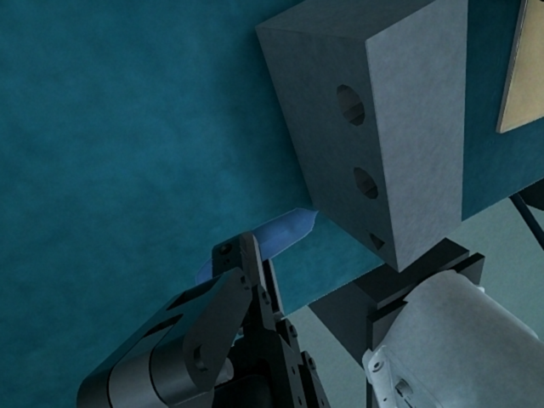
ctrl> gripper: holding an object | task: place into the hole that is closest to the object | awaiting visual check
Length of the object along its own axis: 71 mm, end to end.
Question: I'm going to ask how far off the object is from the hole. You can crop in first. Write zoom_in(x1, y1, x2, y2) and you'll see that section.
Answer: zoom_in(240, 100, 430, 290)
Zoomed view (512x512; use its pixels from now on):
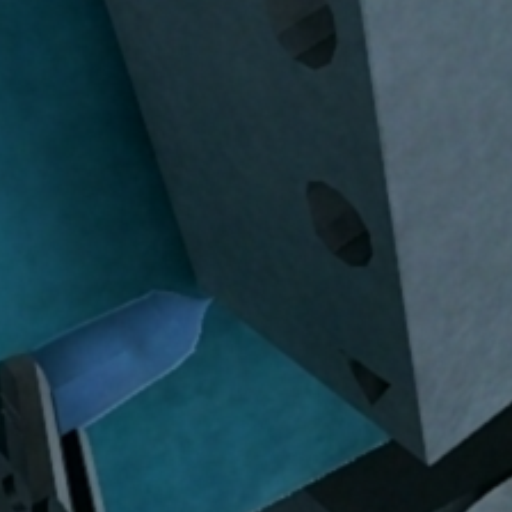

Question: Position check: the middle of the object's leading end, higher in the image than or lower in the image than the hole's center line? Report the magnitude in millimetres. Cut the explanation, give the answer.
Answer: Higher, 2 mm

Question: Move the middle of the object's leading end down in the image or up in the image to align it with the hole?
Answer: Down

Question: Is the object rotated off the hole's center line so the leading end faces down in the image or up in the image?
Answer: Down

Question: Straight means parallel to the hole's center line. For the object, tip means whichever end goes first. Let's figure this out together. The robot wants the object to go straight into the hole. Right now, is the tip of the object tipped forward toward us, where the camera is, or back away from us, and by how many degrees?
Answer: Forward toward us, 11 degrees.

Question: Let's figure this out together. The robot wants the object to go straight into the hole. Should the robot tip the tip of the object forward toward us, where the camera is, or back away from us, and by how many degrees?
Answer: Back away from us, 11 degrees.

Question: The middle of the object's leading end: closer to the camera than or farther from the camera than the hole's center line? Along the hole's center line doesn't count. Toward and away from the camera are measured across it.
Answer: Farther

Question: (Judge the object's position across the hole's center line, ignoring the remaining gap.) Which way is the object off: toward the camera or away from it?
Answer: Away from the camera, 4 mm.

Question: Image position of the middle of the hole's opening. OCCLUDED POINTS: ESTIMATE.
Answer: (336, 225)

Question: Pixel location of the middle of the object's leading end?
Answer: (213, 297)

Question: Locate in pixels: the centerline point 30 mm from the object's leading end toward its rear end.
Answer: (73, 379)

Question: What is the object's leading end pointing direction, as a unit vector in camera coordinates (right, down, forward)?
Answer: [0.86, -0.50, 0.02]

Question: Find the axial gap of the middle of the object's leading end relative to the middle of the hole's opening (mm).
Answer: 26 mm

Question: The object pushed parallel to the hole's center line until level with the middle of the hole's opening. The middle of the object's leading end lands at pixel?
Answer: (322, 223)
